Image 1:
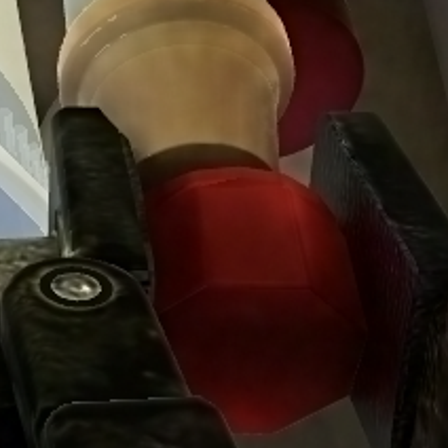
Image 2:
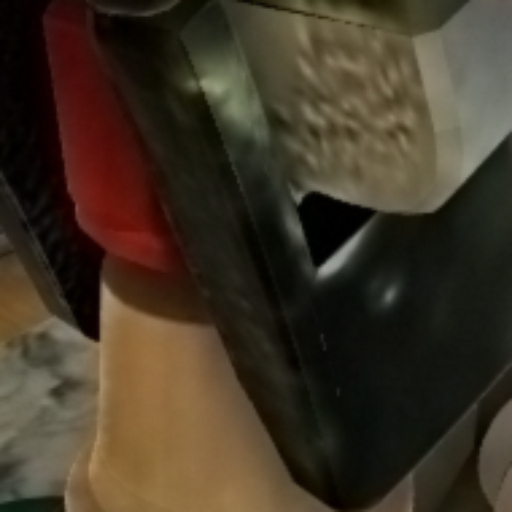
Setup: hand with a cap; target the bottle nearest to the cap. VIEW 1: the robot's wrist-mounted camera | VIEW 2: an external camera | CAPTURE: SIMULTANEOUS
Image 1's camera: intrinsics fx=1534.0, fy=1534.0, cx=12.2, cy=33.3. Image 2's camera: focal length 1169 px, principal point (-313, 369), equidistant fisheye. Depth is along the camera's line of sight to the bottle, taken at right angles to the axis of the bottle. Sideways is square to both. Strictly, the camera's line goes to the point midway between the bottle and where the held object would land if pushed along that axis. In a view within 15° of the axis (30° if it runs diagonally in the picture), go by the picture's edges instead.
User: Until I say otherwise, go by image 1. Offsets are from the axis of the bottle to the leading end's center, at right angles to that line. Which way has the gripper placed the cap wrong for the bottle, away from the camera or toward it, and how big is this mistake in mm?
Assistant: Away from the camera, 4.8 mm.
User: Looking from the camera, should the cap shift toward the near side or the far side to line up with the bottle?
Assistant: Near side
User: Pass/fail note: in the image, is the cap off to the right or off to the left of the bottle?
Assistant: Off to the right
